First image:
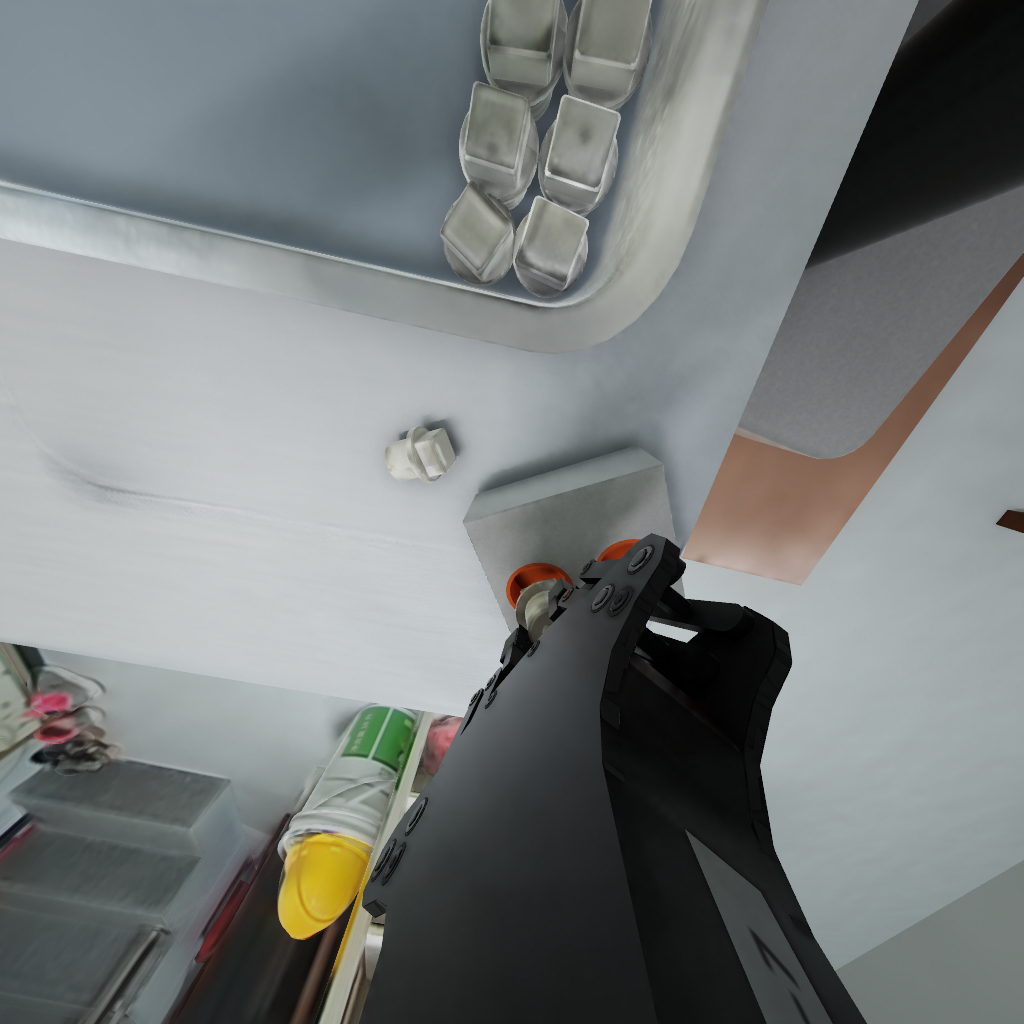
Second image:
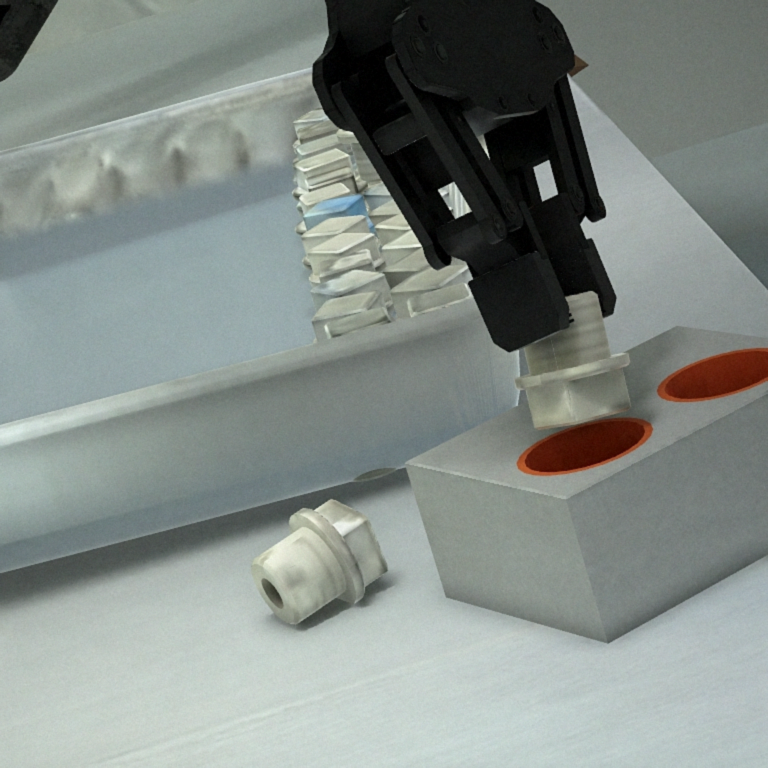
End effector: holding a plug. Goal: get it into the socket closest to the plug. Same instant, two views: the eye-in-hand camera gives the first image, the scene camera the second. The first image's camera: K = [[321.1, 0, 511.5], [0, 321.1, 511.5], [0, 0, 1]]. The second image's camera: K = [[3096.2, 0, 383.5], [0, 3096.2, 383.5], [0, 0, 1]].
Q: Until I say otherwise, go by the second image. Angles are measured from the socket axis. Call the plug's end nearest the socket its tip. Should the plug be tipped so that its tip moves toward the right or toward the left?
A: Its tip should move toward the right.

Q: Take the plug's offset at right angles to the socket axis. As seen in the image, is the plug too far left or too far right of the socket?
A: Too far right

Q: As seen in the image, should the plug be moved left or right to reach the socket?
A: Left

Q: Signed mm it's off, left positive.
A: -1 mm

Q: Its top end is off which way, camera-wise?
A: Away from the camera.
